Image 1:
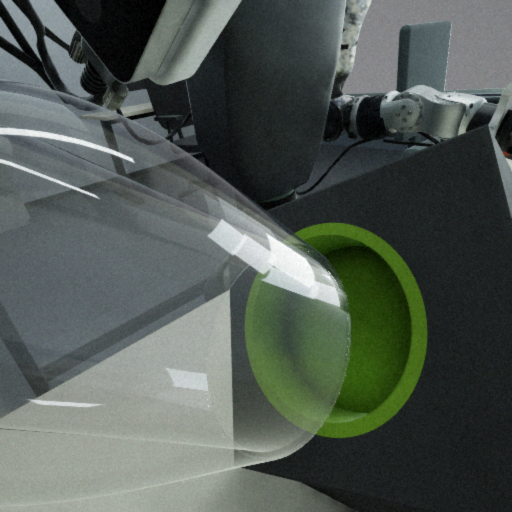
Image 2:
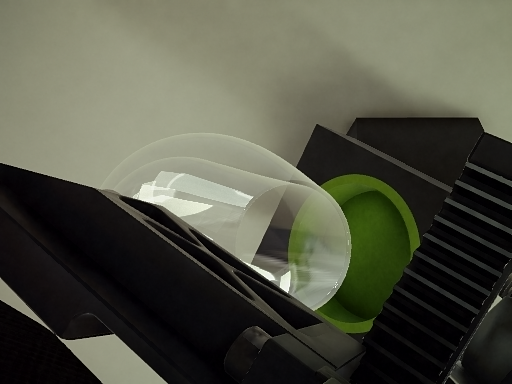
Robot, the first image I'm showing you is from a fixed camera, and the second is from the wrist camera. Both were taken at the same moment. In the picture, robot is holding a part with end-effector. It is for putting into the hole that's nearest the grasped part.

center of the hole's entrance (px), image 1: (318, 323)
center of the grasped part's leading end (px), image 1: (264, 341)
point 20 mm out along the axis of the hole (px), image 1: (282, 321)
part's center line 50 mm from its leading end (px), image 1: (76, 292)
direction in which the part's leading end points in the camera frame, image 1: [0.75, 0.33, 0.57]
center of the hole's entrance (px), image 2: (346, 251)
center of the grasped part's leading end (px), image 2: (288, 246)
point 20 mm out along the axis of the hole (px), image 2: (319, 248)
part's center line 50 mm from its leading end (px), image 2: (215, 238)
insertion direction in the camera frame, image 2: [0.72, 0.15, 0.68]
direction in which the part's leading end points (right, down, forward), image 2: [0.55, 0.15, 0.82]
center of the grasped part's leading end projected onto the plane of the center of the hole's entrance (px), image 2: (334, 251)
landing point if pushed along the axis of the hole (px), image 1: (328, 340)
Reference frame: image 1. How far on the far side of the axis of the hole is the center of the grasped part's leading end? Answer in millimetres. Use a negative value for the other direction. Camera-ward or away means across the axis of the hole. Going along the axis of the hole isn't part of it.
-4
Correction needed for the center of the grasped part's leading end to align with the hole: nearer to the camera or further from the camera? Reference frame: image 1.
further
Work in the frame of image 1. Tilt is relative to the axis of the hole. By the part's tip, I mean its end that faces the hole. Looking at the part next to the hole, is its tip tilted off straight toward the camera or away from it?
Its tip is tilted off toward the camera.
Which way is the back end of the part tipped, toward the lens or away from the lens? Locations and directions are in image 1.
Away from the lens
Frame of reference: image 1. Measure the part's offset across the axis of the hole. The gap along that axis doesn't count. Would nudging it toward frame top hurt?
No
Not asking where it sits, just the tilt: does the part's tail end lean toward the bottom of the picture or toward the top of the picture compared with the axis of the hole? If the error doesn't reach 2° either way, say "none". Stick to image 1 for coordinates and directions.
up
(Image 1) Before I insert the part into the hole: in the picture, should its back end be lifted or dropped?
Dropped
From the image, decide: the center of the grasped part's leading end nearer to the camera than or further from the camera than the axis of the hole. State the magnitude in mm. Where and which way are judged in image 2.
further, 7 mm
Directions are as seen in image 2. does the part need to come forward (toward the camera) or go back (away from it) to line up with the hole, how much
forward, 7 mm
